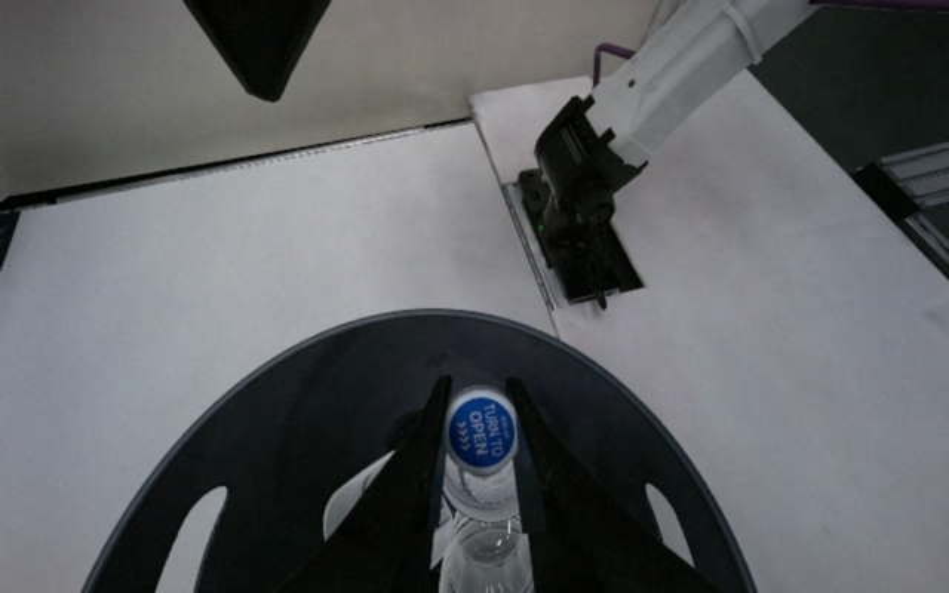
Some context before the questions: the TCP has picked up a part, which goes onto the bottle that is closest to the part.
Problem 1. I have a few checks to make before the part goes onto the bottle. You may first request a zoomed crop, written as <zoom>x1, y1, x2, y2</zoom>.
<zoom>340, 300, 620, 580</zoom>
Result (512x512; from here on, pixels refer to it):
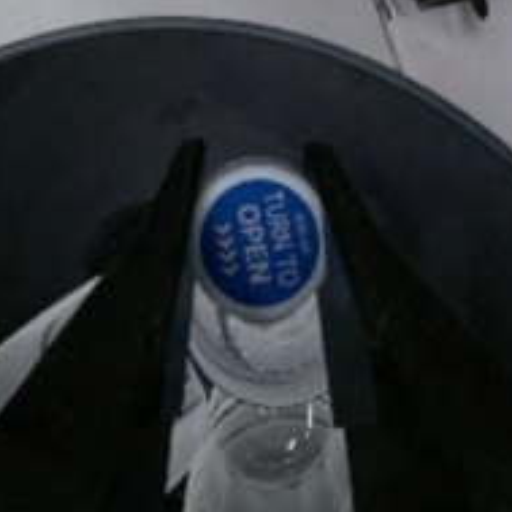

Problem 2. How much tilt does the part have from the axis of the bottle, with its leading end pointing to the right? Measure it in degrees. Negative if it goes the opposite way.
-1

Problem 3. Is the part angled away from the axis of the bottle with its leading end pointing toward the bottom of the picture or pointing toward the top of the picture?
up

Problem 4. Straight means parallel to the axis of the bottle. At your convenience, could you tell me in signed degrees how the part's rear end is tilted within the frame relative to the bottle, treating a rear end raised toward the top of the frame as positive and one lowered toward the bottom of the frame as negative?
-10°

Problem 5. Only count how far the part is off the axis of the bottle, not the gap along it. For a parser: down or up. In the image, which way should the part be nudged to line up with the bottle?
down

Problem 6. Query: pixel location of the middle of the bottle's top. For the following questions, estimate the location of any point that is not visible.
(282, 315)

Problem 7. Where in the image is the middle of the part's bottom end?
(257, 225)

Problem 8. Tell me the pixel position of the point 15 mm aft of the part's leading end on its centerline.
(259, 240)

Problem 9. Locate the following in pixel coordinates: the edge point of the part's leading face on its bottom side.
(257, 298)

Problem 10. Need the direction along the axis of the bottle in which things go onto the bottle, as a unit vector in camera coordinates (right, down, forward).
[0.00, 0.38, 0.93]

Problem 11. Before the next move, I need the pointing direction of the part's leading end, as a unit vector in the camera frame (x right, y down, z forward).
[-0.02, 0.21, 0.98]

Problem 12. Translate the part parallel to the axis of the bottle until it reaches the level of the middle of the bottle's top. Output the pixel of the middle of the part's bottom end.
(256, 225)
